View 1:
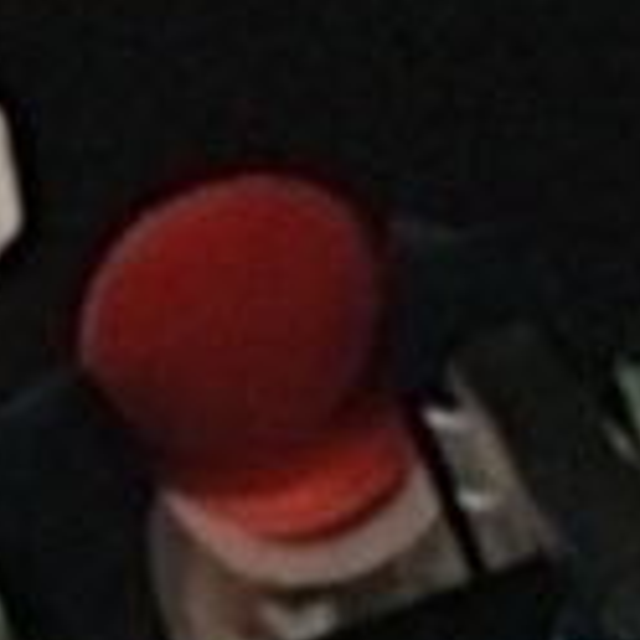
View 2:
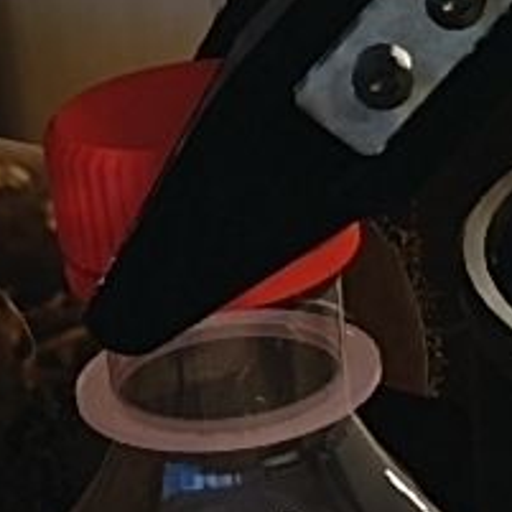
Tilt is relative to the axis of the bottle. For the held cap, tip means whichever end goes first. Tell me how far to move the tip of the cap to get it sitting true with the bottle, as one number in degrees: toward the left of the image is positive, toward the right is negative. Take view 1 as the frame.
1.7°
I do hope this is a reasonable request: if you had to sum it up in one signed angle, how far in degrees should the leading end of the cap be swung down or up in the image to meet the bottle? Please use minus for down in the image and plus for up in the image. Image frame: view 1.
+2.9°
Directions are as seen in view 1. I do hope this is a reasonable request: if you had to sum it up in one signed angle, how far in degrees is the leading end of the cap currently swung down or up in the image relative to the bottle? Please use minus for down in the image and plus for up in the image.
-2.9°
